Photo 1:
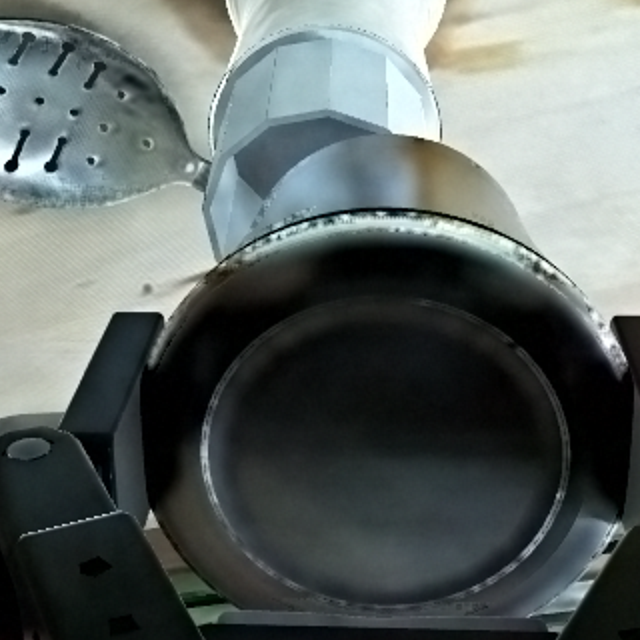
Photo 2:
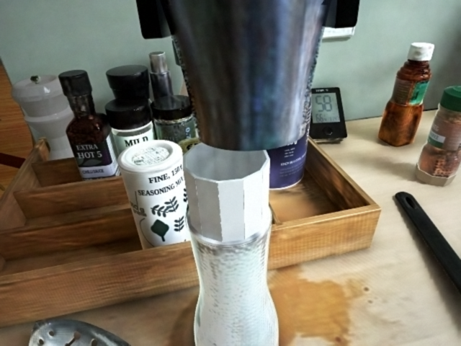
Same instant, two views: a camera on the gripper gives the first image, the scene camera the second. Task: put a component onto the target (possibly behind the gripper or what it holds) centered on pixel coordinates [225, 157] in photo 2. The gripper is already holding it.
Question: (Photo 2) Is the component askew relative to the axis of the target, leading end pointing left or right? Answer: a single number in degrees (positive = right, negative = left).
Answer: 1
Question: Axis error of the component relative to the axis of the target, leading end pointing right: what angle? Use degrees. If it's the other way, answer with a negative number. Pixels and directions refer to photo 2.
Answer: 1
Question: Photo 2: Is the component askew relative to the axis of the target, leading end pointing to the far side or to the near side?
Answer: near side
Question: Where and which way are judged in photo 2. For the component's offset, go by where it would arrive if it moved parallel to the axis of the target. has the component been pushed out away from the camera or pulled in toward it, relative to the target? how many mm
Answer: pulled in toward the camera, 2.3 mm
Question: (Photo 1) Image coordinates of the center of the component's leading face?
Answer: [386, 268]
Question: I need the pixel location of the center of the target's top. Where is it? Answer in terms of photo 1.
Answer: [319, 218]
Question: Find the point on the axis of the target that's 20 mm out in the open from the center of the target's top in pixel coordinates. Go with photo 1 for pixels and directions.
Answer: [315, 274]
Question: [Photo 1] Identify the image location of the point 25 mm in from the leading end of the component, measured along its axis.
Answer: [385, 333]
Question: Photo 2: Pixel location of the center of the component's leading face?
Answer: [250, 130]
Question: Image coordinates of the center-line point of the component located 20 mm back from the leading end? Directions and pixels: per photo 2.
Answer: [248, 84]
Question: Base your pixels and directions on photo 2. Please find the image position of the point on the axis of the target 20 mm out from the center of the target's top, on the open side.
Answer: [223, 118]
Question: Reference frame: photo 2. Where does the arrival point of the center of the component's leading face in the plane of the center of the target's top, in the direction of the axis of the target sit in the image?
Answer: [250, 159]
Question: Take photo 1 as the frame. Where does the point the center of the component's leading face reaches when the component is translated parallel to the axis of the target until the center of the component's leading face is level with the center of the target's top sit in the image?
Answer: [385, 226]
